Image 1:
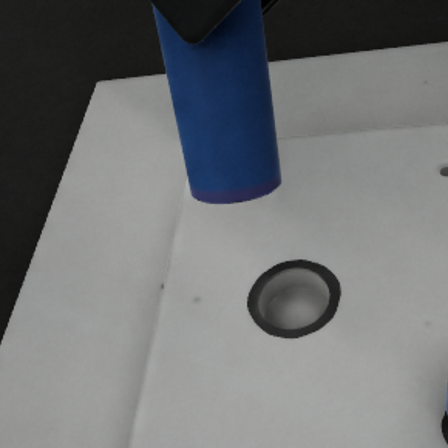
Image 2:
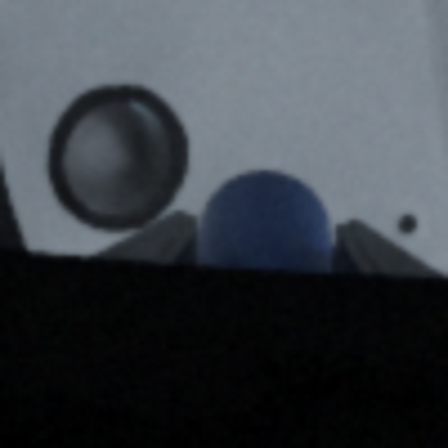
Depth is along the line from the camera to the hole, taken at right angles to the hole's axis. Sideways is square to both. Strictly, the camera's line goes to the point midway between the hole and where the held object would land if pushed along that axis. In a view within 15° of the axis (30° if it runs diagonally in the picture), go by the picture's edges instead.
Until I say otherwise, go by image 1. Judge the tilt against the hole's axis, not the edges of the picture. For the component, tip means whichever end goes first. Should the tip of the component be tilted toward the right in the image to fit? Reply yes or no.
yes
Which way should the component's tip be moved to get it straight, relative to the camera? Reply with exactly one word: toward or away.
away
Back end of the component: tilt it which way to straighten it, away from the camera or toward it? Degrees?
Toward the camera, 26.7°
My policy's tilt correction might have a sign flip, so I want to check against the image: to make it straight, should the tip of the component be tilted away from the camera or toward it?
The tip should be tilted away from the camera.
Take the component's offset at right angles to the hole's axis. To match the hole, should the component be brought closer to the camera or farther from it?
Farther
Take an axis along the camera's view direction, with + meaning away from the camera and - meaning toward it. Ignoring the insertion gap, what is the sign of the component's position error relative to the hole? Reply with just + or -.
-
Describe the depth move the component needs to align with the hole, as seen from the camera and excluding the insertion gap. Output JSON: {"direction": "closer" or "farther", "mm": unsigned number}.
{"direction": "farther", "mm": 1.4}
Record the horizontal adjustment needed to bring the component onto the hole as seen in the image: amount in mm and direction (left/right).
4.1 mm right
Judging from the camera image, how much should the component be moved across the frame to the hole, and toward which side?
4.1 mm toward the right
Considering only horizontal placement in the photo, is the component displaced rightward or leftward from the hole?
It's displaced leftward.
